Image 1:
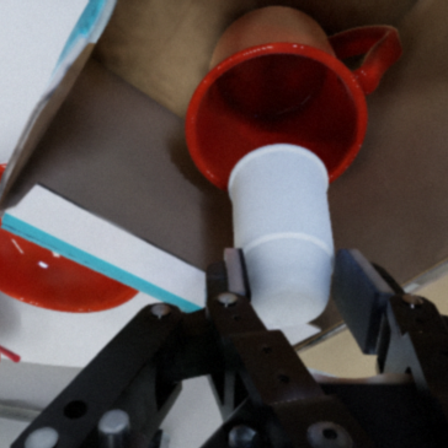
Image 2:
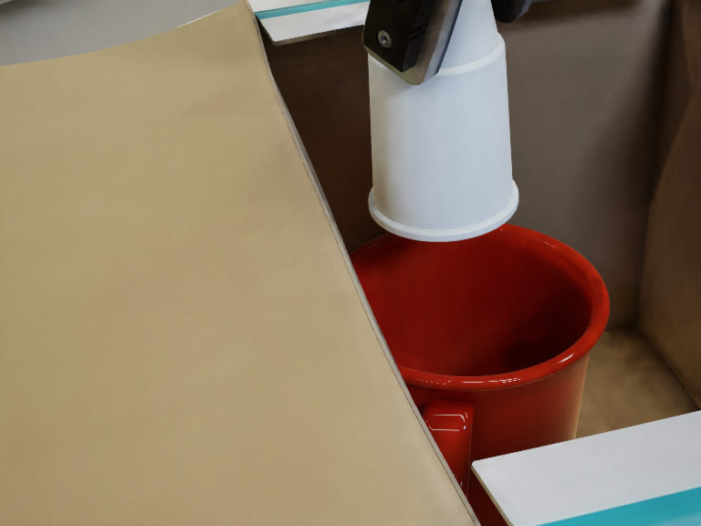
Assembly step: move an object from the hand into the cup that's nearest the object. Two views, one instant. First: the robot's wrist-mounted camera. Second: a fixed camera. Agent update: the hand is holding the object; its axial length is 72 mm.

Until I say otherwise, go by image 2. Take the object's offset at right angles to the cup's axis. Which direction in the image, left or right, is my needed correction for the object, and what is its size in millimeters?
Right, 7 mm
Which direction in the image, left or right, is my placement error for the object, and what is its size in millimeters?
Left, 7 mm
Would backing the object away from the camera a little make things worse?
Yes
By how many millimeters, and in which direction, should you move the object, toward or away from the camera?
3 mm toward the camera
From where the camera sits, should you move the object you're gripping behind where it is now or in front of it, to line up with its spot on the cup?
In front
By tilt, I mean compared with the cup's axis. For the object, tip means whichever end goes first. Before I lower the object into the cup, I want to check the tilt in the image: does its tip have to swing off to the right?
No
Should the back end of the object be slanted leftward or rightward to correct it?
It should be slanted rightward.
